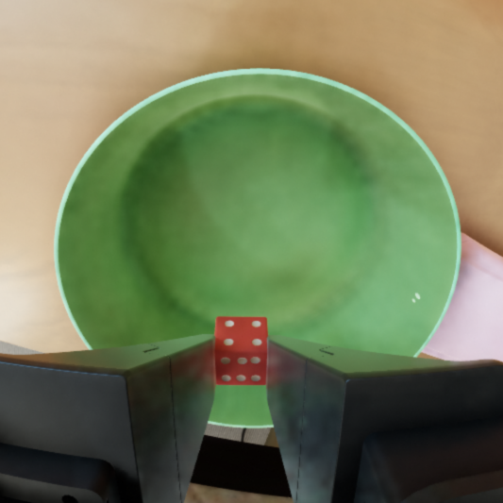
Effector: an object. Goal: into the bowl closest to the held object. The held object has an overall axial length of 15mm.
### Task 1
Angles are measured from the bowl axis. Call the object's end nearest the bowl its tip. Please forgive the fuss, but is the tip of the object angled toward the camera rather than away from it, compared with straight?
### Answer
Yes

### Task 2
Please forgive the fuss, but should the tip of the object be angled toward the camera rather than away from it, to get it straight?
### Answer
No

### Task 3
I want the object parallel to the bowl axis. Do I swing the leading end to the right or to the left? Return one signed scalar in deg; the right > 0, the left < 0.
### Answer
-1

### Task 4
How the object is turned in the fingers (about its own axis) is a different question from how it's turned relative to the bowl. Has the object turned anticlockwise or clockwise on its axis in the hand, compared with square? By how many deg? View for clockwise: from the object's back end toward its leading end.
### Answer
0°

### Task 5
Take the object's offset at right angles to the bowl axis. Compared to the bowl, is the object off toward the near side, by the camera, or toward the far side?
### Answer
Toward the far side, 15.2 mm.

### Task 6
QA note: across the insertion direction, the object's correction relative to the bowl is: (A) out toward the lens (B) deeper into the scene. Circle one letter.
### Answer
A

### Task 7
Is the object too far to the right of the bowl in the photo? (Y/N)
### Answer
N

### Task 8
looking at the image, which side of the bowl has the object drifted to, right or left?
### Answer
left

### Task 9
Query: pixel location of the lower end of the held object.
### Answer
(241, 333)

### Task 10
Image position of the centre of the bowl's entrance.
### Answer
(260, 286)

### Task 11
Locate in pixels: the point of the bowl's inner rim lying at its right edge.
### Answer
(454, 274)

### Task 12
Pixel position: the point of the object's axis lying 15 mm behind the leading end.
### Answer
(240, 370)

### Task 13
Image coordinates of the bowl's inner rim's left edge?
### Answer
(61, 287)

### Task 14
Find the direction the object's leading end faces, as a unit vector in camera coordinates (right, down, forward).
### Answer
[-0.02, -0.44, 0.90]

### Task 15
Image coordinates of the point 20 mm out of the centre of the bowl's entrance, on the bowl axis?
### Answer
(263, 329)

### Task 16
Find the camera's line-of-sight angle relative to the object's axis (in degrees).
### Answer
43°

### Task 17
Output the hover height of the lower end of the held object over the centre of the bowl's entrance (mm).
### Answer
1.7 mm

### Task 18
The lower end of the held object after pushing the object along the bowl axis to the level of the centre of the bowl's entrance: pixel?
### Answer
(241, 330)

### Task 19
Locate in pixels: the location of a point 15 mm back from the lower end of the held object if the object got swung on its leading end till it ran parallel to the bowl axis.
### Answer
(241, 366)
